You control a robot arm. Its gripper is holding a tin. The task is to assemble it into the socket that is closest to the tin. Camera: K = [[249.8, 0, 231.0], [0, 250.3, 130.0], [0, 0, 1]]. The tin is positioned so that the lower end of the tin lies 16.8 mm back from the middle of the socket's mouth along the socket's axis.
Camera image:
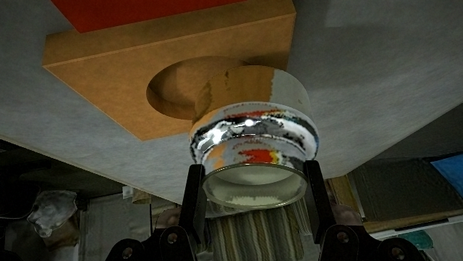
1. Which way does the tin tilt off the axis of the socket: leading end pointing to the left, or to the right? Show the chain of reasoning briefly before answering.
Leading end at [251, 107]
50 mm back along its center line: [253, 170]
If it were straight, that would be at [266, 176]
The difference has a component of 13.2 px to the left
At about 1.64 px/mm, that's 13.2 / 1.64 = 8.0 mm
Its tail end leans asin(8.0 / 50) = 9° that way, so its leading end points to the right
Answer: Right

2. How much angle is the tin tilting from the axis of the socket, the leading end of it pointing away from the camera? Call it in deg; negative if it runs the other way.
15

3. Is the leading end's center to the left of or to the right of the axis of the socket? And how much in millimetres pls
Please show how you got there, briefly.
Leading end at [251, 107], socket at [206, 94]
Gap along the axis ≈ 16.8 mm
Pushed straight in, it lands at [246, 87]
Its miss has a component of 40.8 px to the right
Scale that way ≈ 1.36 px/mm
Offset = 40.8 / 1.36 = 30.0 mm
Answer: Right, 30.0 mm
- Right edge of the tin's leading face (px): [306, 103]
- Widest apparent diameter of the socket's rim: 118 px
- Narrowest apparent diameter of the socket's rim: 63 px
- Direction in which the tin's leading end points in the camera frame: [0.02, -0.80, 0.60]
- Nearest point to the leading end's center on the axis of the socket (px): [209, 114]
